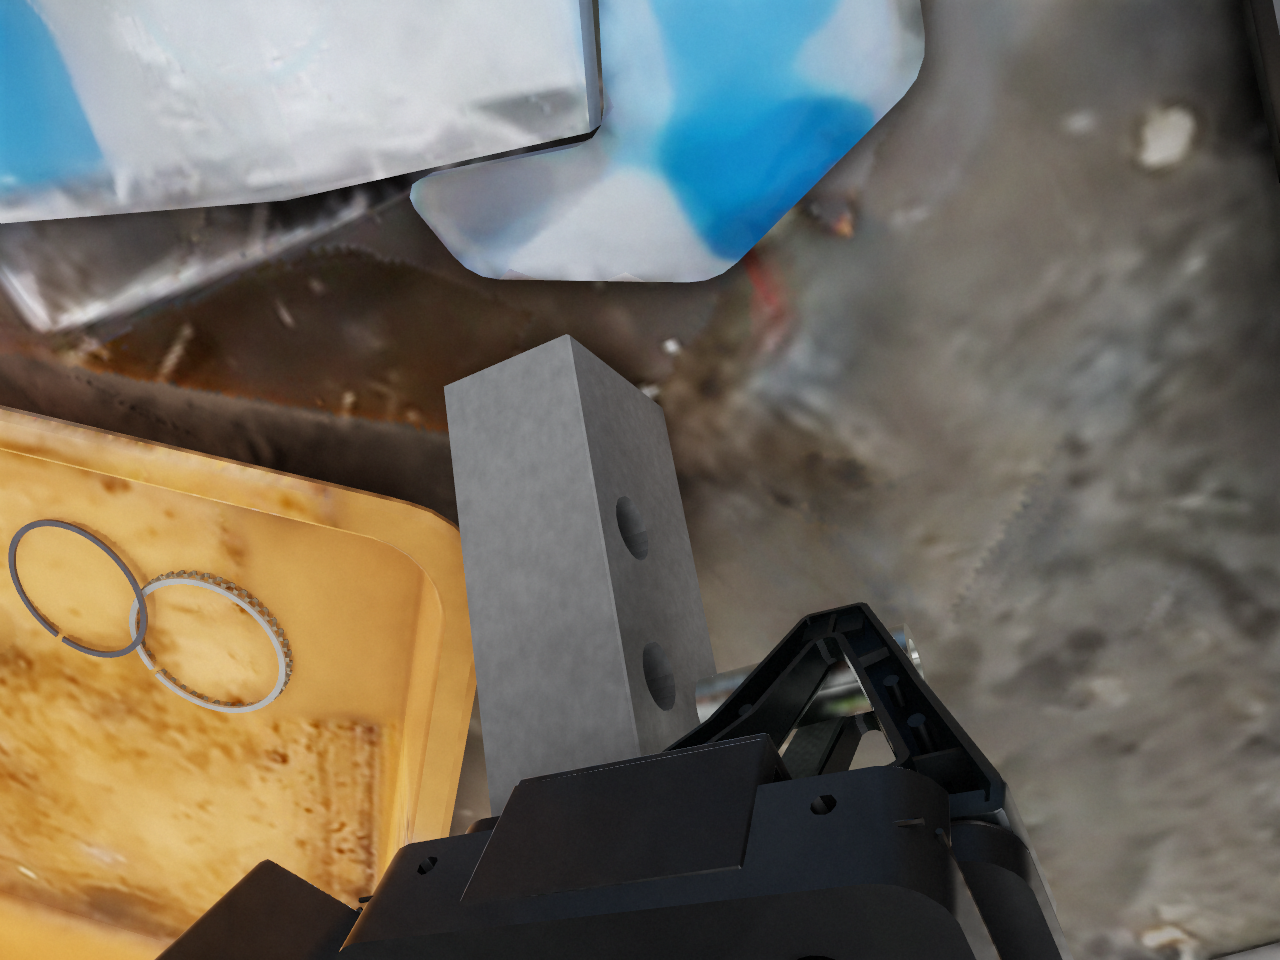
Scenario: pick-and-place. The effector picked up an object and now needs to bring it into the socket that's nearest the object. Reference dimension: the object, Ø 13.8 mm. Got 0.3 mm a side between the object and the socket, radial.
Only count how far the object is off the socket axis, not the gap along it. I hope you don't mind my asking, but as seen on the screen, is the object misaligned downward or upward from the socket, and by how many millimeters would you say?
Downward, 9.6 mm
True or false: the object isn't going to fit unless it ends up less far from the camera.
True
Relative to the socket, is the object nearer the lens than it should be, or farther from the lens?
Farther
